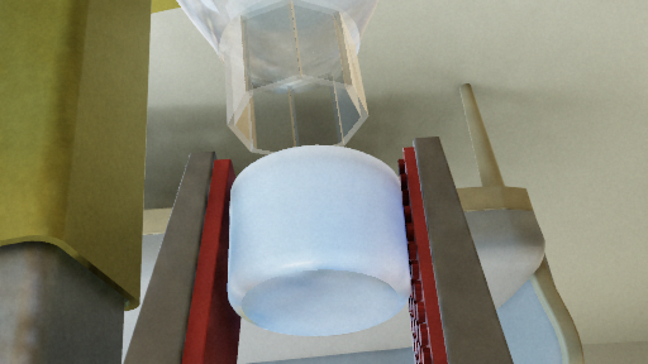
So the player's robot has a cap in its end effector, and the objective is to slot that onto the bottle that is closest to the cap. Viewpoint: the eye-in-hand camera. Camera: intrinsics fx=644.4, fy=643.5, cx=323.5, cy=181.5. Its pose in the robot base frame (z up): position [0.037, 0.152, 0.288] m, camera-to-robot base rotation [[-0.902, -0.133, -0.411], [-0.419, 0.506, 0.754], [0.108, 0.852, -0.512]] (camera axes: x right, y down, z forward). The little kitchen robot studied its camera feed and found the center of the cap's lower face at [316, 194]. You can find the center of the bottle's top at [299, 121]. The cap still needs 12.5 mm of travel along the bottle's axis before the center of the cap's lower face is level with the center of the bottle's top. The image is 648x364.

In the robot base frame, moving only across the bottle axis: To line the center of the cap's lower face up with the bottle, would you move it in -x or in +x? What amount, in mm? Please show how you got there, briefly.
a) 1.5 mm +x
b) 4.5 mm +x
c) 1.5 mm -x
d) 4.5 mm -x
Move right ≈ -1.7 mm, along [-0.89, -0.46, 0.00]
Move away from the camera ≈ -6.5 mm, along [-0.46, 0.89, 0.00]
x: -1.7 × -0.89 + -6.5 × -0.46 = 4.5 mm
Answer: b
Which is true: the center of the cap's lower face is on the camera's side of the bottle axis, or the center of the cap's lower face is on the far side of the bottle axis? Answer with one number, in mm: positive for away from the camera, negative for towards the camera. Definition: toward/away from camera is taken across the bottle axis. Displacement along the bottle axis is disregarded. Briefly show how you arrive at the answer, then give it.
Leading end at [316, 194], bottle at [299, 121]
Gap along the axis ≈ 12.5 mm
Pushed straight on, it lands at [309, 139]
Its miss has a component of 19.7 px away from the camera
Scale that way ≈ 3.02 px/mm
Offset = 19.7 / 3.02 = 6.5 mm
Answer: +6.5
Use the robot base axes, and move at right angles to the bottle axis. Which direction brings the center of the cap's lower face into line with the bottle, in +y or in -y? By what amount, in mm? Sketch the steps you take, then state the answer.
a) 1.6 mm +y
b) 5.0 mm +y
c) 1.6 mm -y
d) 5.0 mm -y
Move right ≈ -1.7 mm, along [-0.89, -0.46, 0.00]
Move away from the camera ≈ -6.5 mm, along [-0.46, 0.89, 0.00]
y: -1.7 × -0.46 + -6.5 × 0.89 = -5.0 mm
Answer: d
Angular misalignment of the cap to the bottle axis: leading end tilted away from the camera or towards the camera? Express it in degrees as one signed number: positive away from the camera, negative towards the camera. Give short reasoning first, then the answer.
If it were straight, the cap would be seen about 60° from end-on
It's seen about 56° from end-on
Its tail end leans 60 - 56 = 4° towards the camera, so its leading end points away from the camera
Answer: +4
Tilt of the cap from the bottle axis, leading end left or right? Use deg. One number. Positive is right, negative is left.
+4
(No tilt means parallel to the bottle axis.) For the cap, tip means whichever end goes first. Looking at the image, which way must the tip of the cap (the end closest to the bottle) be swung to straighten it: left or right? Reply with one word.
left
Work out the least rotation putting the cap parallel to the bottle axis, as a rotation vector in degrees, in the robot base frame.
[-2, -5, 0]
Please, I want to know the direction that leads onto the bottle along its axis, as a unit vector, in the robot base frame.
[0.00, 0.00, -1.00]
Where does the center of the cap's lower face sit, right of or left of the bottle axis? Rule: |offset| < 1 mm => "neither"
right
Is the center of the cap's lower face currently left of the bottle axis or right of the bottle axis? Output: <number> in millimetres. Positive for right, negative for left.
+1.7
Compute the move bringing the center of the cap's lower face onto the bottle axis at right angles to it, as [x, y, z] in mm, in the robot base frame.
[4.5, -5.0, 0.0]
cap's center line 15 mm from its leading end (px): [318, 265]
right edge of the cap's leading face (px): [401, 189]
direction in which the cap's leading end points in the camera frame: [-0.04, -0.82, 0.57]
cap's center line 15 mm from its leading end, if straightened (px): [325, 267]
